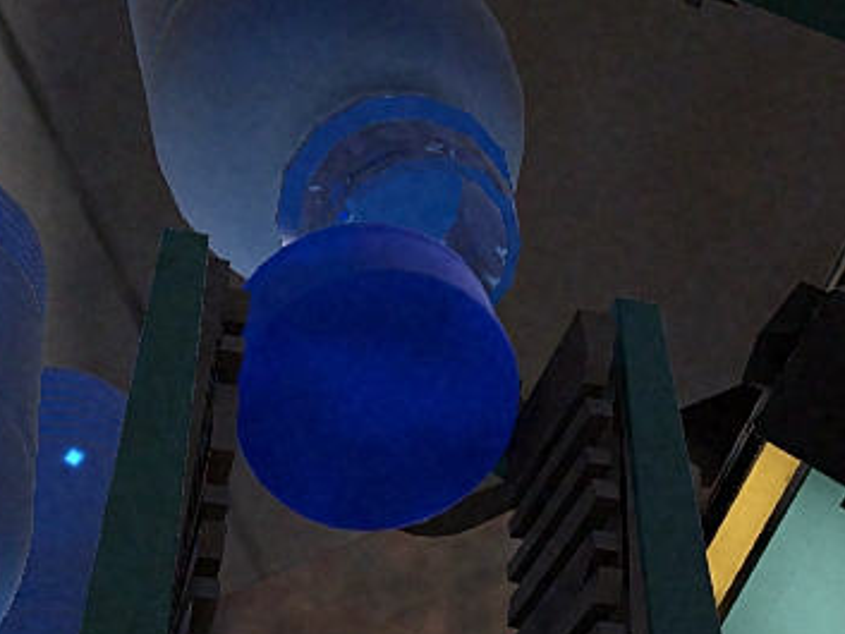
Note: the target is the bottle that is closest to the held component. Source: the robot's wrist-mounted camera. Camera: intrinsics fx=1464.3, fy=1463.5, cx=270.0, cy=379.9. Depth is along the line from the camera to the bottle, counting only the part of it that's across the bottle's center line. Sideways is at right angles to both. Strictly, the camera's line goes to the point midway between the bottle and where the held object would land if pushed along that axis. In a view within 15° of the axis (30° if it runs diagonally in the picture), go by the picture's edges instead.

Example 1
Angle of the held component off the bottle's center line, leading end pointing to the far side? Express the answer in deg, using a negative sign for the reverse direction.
-1
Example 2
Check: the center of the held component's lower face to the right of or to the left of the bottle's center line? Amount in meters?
left, 0.012 m
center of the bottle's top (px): [423, 253]
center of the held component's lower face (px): [358, 353]
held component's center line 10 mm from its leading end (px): [374, 396]
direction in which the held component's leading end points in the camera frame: [-0.11, -0.44, 0.89]
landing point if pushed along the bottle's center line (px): [321, 268]
